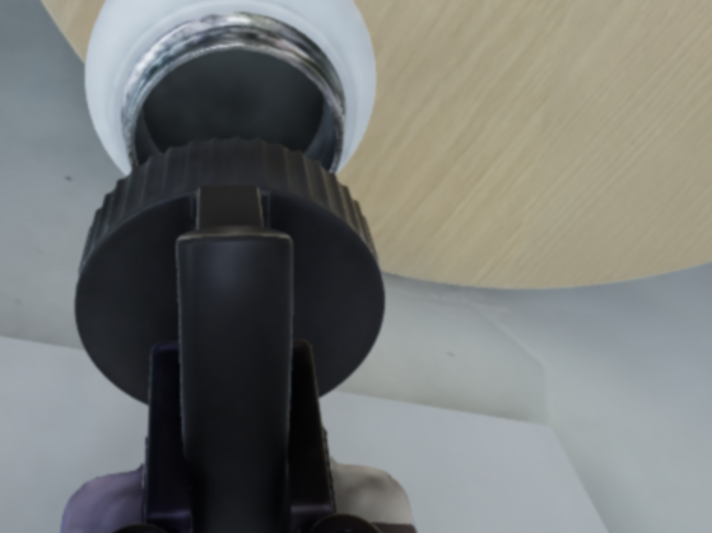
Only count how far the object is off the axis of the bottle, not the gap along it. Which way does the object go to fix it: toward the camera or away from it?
Toward the camera, 16.6 mm.

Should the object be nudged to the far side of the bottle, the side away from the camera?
No

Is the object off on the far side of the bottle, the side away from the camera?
Yes

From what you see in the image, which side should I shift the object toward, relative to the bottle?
The right
